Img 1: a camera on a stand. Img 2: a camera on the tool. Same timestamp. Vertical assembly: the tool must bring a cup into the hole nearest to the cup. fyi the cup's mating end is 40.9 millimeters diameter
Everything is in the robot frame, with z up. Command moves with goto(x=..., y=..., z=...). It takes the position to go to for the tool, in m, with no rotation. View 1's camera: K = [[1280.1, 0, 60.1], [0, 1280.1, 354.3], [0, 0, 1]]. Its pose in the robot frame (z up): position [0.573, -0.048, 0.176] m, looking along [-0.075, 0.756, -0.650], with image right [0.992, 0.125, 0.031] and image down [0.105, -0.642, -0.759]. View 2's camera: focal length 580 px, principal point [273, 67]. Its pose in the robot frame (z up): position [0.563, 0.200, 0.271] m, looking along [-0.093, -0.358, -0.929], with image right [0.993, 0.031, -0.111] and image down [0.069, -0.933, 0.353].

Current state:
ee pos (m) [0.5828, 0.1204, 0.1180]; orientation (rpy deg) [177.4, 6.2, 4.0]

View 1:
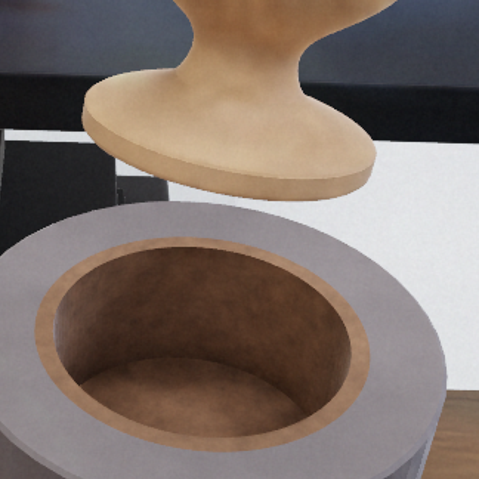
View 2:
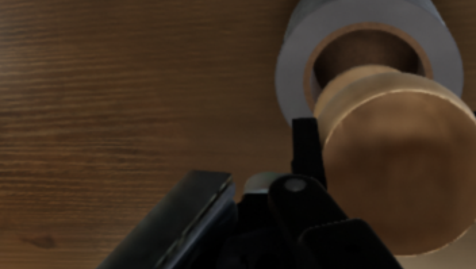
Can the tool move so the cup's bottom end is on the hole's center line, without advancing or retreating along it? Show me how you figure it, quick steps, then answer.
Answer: Now at [0.5828, 0.1204, 0.1180]
Move by [0.0002, 0.0001, 0.0000]
x: 0.5828 + 0.0002 = 0.5830
y: 0.1204 + 0.0001 = 0.1205
z: 0.1180 + 0.0000 = 0.1180
Answer: goto(x=0.5830, y=0.1205, z=0.1180)
